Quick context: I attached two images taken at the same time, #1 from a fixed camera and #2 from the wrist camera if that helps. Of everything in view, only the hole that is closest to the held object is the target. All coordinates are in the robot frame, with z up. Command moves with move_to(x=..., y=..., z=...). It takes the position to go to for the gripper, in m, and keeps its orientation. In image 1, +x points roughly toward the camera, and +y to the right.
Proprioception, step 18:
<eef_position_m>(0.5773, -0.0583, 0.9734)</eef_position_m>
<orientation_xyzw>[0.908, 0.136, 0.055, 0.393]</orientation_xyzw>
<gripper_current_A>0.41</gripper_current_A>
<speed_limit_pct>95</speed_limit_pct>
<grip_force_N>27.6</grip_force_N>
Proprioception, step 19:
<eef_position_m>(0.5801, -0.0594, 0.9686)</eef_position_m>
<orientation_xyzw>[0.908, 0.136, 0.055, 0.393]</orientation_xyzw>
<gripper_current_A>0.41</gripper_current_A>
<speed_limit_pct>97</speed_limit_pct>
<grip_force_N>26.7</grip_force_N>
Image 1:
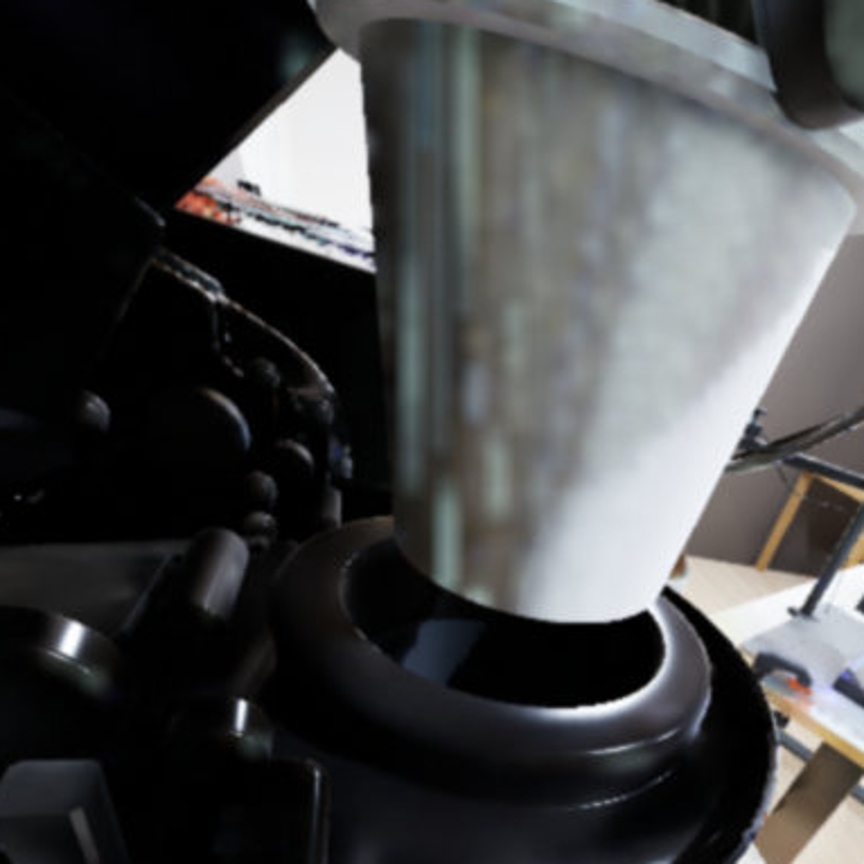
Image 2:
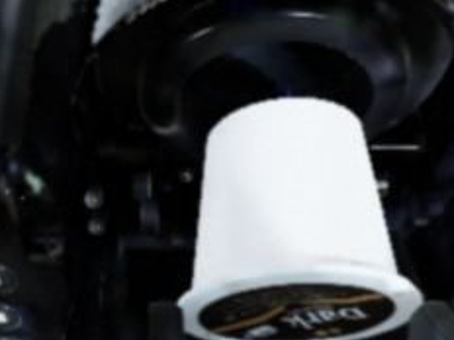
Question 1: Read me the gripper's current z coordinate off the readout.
0.9686
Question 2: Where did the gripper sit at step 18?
(0.5773, -0.0583, 0.9734)
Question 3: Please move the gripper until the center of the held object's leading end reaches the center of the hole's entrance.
move_to(x=0.5780, y=-0.0602, z=0.9588)
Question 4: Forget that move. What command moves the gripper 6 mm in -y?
move_to(x=0.5801, y=-0.0654, z=0.9686)
